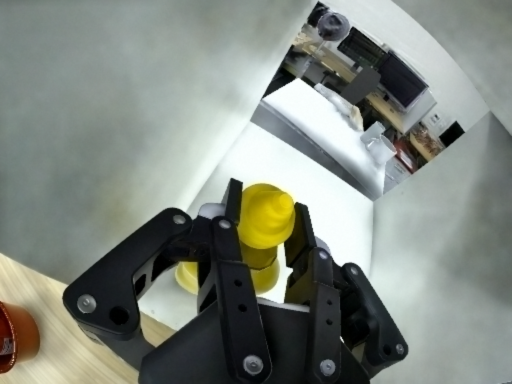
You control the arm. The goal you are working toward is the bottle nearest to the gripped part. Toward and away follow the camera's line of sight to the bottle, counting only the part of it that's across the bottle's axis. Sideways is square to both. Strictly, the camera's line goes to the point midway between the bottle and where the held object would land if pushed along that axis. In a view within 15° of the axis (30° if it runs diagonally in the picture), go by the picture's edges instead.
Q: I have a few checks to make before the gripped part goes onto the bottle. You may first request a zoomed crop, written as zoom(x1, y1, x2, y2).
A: zoom(200, 160, 330, 290)
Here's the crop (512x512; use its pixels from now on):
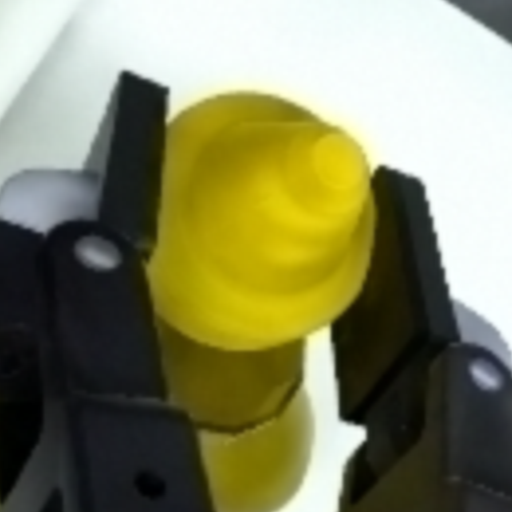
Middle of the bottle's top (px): [218, 338]
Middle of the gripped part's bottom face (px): [237, 229]
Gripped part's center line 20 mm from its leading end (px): [289, 194]
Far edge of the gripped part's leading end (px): [316, 163]
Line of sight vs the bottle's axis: 28.9 degrees
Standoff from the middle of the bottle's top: 12 mm
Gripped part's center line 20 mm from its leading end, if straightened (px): [294, 172]
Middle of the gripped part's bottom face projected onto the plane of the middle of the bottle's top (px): [209, 257]
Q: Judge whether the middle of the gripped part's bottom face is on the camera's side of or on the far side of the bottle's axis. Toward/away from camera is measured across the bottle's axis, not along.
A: Far side
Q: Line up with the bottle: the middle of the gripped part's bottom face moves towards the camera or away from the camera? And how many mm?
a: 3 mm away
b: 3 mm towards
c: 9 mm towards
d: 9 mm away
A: c
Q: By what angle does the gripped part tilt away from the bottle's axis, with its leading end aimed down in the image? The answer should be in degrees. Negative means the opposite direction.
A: -5.4
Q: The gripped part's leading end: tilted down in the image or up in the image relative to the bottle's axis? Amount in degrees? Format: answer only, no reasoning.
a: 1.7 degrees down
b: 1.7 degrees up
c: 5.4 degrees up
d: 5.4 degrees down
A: c
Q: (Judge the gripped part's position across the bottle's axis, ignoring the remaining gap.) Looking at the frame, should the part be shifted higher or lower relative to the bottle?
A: Lower
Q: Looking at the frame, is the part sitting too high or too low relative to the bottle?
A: Too high
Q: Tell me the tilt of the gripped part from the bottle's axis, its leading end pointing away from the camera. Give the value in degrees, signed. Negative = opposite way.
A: +9.0
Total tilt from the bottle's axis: 10.5 degrees
